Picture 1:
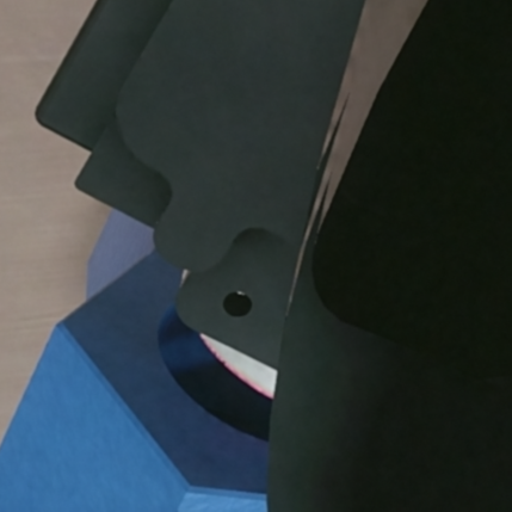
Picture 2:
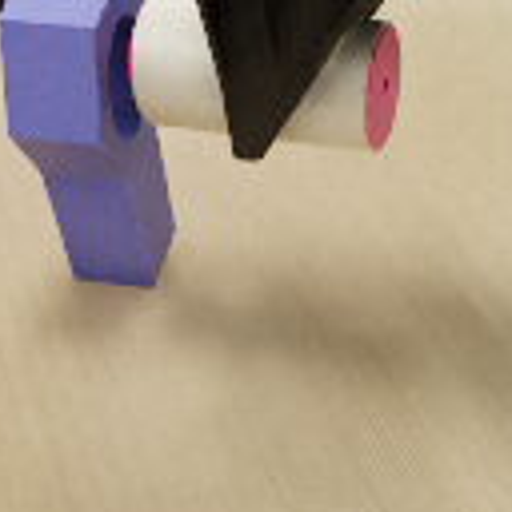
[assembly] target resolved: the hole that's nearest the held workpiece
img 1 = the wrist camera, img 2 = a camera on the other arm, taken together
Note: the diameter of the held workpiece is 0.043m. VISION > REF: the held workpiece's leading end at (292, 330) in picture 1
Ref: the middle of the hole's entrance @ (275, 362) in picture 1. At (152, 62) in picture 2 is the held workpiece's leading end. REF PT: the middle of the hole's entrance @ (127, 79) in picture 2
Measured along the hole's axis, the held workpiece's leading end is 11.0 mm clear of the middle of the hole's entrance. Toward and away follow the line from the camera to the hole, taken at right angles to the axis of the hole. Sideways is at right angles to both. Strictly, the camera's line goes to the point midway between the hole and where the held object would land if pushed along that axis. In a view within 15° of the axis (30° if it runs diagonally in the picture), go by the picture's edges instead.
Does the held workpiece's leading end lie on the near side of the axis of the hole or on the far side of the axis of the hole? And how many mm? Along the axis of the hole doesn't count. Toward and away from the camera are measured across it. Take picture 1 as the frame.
Near side, 6.8 mm

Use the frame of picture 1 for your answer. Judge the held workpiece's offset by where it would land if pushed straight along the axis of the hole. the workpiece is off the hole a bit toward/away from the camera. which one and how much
toward, 6.8 mm

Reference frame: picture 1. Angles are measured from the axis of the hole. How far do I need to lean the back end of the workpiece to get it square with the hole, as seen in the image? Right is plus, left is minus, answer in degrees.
-6°

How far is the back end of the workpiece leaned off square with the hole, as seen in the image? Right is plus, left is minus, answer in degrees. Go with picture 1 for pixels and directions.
6°

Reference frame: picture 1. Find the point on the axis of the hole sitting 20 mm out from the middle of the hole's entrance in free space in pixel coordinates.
(322, 271)

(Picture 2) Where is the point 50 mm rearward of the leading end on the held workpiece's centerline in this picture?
(265, 75)

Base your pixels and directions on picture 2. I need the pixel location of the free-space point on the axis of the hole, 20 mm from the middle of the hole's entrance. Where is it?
(173, 84)

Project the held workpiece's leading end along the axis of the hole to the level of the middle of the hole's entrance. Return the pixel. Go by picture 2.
(126, 59)

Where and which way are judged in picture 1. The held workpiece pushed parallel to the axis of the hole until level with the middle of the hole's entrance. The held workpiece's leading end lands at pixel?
(266, 382)

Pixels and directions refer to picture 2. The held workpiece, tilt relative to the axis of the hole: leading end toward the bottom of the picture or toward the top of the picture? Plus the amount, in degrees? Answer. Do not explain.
Up, 1°
